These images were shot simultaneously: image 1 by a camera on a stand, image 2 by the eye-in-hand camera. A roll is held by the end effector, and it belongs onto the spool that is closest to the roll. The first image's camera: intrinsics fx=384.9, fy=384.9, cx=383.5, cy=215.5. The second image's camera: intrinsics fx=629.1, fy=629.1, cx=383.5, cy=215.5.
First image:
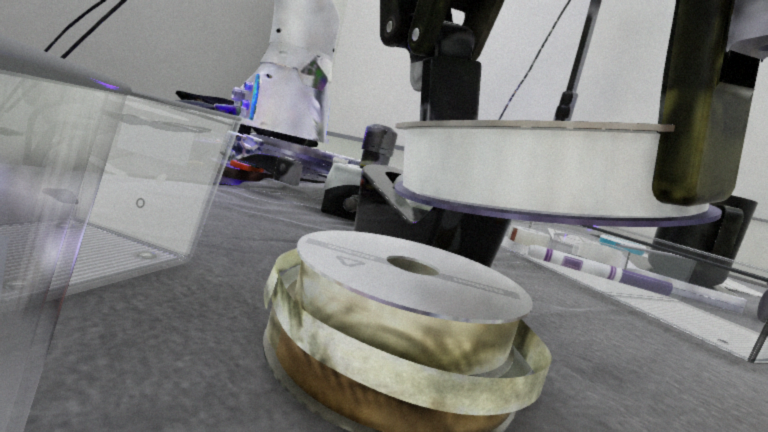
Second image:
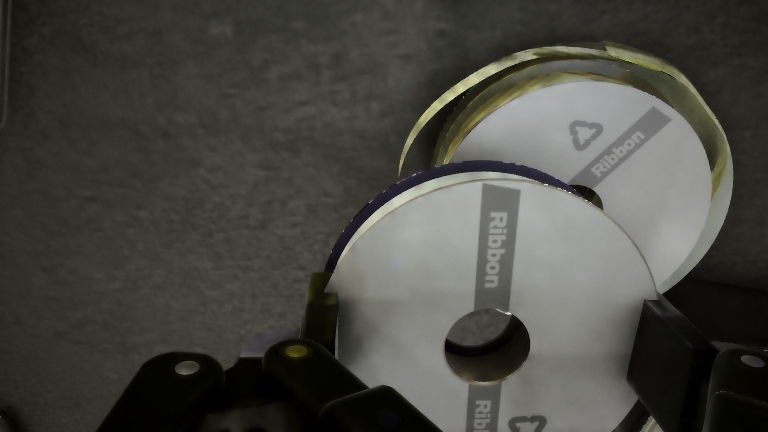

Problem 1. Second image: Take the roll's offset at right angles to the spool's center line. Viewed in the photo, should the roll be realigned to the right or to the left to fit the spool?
Right
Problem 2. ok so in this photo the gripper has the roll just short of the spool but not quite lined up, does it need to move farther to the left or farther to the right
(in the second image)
farther to the right
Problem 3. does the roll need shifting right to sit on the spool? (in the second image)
yes
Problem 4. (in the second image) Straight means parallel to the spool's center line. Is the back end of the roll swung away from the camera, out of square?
No
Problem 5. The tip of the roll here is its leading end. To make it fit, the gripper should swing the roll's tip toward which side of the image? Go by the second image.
Right
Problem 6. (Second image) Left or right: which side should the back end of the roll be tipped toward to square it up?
Left
